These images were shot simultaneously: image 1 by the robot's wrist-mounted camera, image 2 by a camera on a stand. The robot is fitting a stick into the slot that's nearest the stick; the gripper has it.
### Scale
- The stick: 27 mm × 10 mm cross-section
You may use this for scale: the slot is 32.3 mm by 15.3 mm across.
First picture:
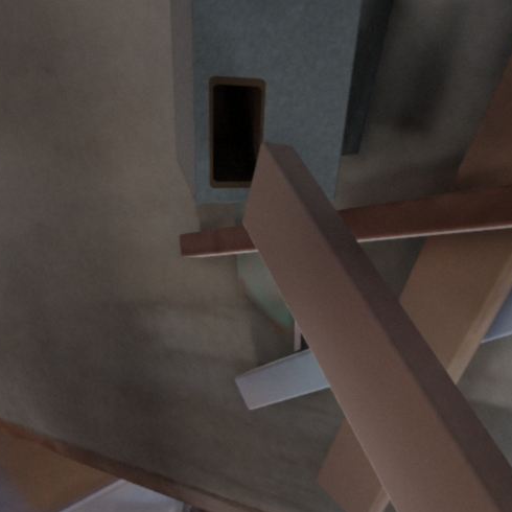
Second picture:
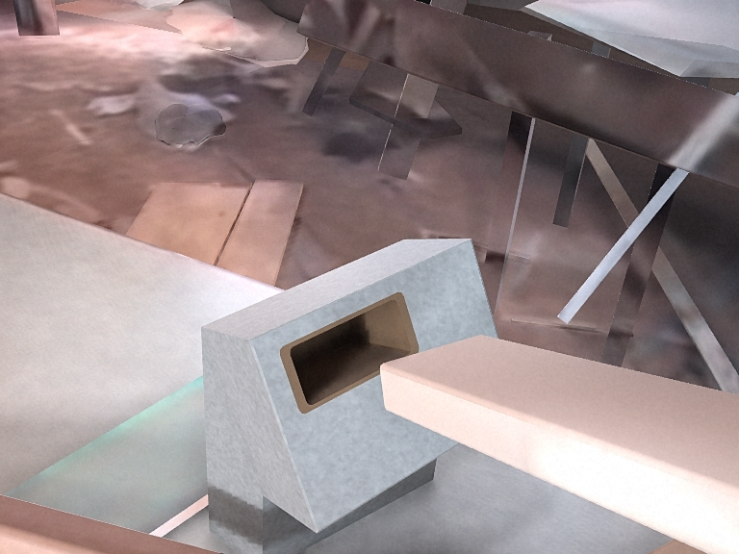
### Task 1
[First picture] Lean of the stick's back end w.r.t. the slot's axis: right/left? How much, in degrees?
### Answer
1° right
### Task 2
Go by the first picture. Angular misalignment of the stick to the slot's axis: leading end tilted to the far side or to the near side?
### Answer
Near side
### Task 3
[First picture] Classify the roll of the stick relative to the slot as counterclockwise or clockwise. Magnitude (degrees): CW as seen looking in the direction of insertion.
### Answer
10° clockwise
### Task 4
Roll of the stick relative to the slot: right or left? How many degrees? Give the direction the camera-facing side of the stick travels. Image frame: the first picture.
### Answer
10° right
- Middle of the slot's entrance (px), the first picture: x=236, y=135
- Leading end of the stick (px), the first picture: x=267, y=186
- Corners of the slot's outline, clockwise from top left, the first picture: x=213, y=84, x=262, y=86, x=257, y=181, x=213, y=181
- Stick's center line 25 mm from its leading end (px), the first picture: x=295, y=233
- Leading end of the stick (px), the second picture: x=436, y=371
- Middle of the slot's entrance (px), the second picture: x=353, y=350
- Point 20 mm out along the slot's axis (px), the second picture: x=398, y=361
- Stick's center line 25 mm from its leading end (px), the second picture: x=517, y=397
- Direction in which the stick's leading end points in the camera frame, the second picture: [-0.51, -0.08, 0.86]
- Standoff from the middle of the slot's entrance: 33.8 mm
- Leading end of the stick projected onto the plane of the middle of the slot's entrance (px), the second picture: x=354, y=351
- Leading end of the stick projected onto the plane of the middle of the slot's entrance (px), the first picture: x=237, y=135
